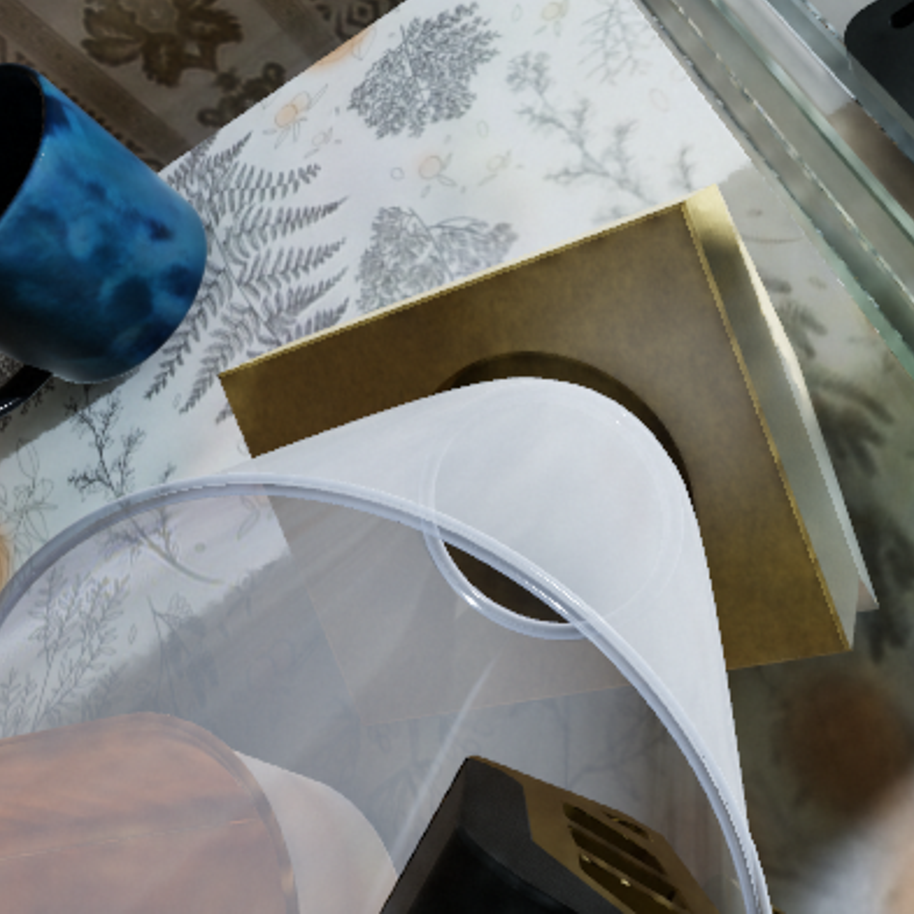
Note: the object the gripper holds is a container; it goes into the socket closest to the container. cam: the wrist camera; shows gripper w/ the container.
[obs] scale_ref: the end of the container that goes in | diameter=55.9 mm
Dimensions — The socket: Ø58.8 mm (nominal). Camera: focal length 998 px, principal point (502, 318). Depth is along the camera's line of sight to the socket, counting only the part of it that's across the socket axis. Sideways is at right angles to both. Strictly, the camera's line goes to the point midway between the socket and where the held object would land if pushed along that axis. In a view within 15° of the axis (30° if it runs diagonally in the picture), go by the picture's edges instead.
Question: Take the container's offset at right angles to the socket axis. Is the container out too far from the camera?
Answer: No
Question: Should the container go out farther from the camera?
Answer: Yes
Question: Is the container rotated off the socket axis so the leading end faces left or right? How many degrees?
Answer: left, 4°
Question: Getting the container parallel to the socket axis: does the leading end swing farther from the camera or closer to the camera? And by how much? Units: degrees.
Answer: closer, 5°
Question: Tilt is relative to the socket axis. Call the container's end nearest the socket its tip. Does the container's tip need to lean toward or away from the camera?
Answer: It needs to lean toward the camera.
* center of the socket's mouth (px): (541, 499)
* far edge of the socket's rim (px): (460, 595)
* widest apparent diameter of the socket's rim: 311 px
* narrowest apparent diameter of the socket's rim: 266 px
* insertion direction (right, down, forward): [0.37, -0.22, 0.90]
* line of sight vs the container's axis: 26°
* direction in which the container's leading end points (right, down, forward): [0.27, -0.19, 0.94]
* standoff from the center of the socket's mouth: 9 mm
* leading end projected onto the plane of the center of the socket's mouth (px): (563, 492)
